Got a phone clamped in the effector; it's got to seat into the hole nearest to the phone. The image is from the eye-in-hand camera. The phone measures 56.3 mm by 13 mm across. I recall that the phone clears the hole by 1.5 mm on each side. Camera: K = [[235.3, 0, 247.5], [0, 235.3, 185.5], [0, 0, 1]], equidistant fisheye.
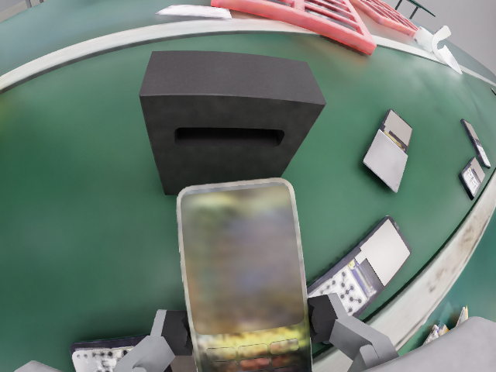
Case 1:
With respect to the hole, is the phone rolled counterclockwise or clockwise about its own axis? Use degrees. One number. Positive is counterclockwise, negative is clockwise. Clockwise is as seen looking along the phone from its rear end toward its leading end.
10
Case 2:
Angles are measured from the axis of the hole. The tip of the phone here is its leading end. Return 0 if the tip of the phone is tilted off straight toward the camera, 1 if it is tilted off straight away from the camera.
0
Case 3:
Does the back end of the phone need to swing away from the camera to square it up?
No
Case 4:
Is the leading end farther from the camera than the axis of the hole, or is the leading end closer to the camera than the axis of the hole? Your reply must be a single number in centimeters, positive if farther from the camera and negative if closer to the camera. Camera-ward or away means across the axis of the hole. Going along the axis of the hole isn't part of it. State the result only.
0.25
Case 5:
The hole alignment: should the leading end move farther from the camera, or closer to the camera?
closer
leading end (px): (233, 183)
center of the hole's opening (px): (230, 137)
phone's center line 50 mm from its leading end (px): (244, 287)
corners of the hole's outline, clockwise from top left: (173, 127), (287, 130), (278, 147), (175, 146)
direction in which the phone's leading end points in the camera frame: [-0.11, -0.97, 0.23]
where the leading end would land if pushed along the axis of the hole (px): (229, 140)
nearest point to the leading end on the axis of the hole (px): (234, 180)
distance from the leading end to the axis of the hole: 0.26 cm
